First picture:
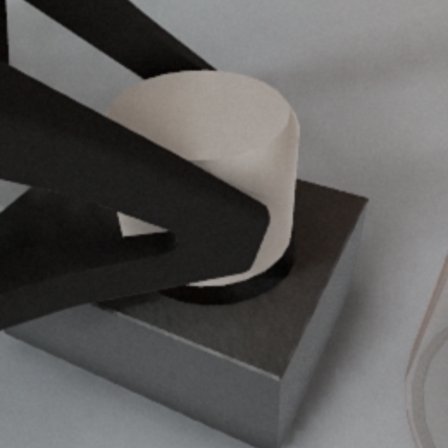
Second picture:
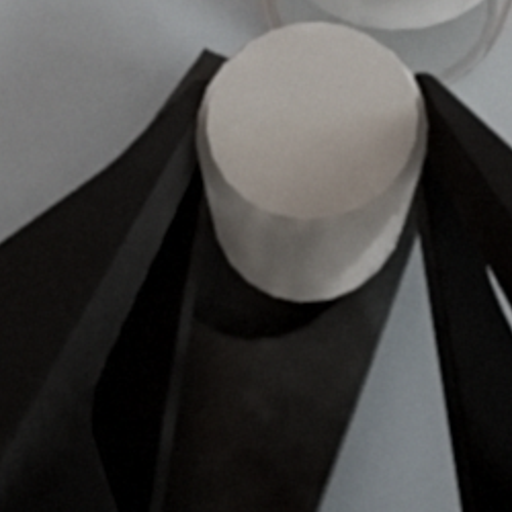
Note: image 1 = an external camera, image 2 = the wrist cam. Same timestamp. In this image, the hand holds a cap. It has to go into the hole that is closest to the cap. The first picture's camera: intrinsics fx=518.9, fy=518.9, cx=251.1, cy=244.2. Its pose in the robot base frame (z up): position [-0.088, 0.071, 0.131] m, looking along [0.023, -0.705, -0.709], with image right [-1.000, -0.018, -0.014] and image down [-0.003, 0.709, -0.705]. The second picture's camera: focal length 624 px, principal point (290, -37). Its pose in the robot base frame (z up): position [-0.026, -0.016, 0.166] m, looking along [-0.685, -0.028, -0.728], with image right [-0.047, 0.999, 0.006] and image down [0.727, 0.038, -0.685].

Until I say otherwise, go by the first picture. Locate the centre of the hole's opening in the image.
(213, 241)

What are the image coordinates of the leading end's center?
(207, 225)

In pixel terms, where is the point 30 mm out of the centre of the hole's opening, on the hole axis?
(204, 142)

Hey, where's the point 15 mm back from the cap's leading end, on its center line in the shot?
(202, 171)

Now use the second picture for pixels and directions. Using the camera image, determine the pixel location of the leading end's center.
(309, 191)

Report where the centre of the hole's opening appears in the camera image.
(262, 218)

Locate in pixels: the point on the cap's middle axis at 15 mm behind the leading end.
(310, 153)

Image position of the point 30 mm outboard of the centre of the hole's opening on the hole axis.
(258, 149)

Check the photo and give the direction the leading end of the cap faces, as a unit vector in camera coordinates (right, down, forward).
[0.01, 0.69, 0.73]

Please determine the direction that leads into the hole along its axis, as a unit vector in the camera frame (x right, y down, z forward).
[-0.01, 0.69, 0.73]

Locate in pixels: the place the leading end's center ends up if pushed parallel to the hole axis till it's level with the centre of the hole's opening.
(307, 219)

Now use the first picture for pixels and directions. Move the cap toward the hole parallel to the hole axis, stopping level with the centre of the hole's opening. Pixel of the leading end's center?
(211, 267)

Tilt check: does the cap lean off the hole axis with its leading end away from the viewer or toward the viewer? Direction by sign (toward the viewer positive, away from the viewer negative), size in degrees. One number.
+1
